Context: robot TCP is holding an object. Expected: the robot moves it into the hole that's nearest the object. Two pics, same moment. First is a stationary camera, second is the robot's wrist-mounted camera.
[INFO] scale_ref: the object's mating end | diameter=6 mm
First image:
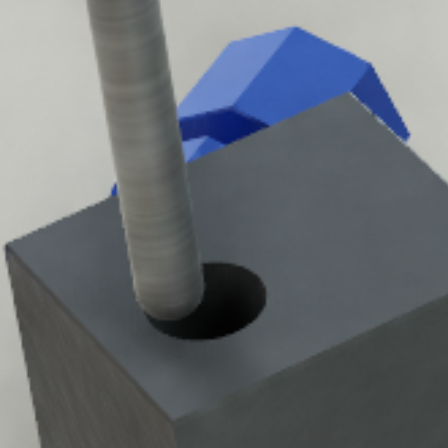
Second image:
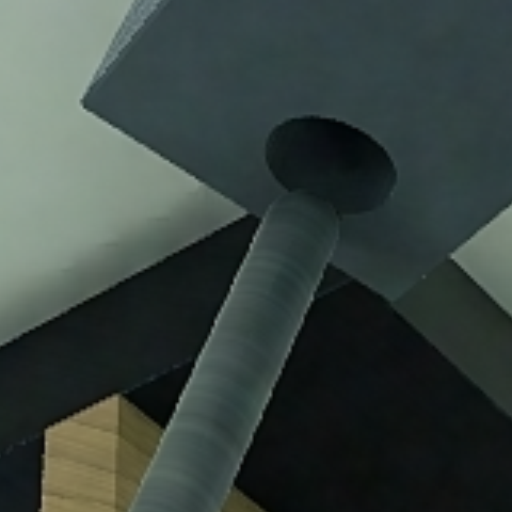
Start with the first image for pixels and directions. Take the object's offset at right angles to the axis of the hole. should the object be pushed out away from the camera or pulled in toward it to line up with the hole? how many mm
pushed out away from the camera, 2 mm

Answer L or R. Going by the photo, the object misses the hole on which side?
L

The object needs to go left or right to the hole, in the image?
Right
